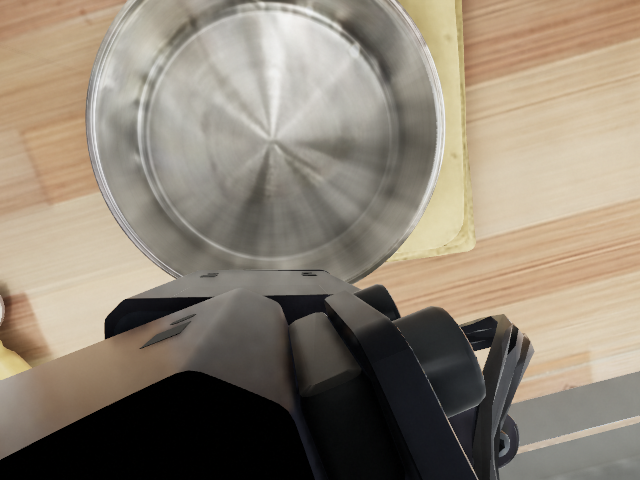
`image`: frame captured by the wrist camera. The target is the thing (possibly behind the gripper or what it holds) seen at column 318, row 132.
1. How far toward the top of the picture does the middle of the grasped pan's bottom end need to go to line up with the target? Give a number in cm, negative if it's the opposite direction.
0.16

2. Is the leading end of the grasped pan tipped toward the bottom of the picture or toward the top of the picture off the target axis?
Down

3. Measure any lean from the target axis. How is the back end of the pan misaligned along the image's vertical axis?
Tilted up

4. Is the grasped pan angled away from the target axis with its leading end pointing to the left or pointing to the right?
Left
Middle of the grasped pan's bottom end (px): (272, 138)
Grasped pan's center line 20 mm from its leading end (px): (271, 134)
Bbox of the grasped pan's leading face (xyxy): [138, 1, 399, 265]
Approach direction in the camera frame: [-0.02, -0.25, 0.97]
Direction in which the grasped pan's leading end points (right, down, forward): [-0.08, -0.15, 0.99]

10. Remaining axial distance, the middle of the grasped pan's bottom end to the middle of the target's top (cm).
Can't tell exactly from nearly end-on: probably 0.10 to 2.00 cm. A side view would help.
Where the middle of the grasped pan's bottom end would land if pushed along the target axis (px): (275, 137)
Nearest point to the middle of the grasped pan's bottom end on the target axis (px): (318, 134)
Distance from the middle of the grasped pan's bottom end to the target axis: 1.59 cm
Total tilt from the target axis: 7°
